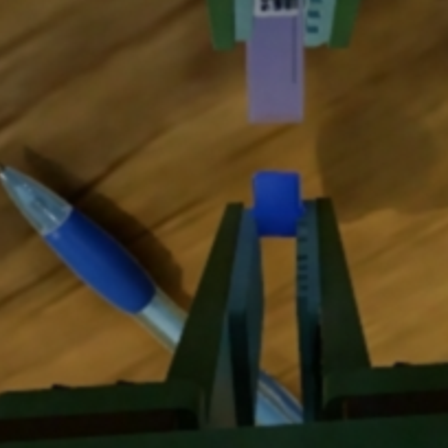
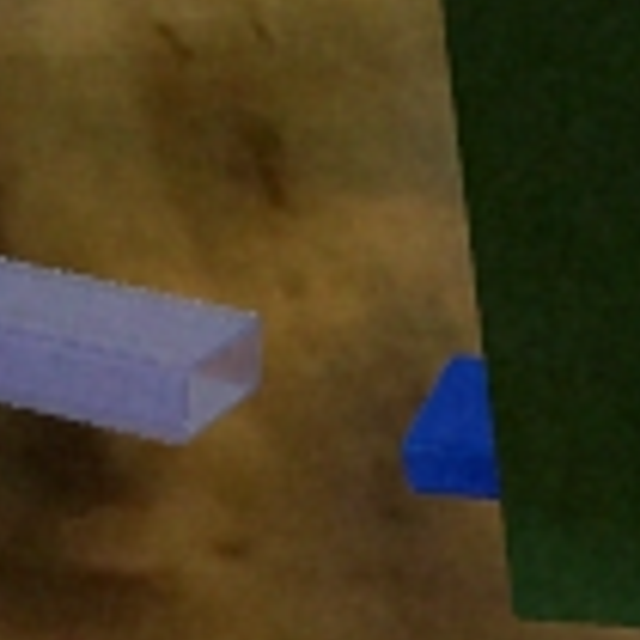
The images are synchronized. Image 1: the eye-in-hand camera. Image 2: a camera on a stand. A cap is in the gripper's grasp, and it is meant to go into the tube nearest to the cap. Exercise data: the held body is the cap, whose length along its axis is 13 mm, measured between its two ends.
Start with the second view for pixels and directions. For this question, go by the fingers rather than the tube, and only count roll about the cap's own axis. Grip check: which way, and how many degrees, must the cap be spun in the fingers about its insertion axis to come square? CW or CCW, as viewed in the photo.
CW 10°

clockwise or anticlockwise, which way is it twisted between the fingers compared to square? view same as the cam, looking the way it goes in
anticlockwise

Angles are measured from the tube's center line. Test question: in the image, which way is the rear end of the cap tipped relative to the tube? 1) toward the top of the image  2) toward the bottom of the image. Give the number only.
1

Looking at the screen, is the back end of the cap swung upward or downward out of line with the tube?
upward

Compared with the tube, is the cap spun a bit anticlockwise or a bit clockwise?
anticlockwise
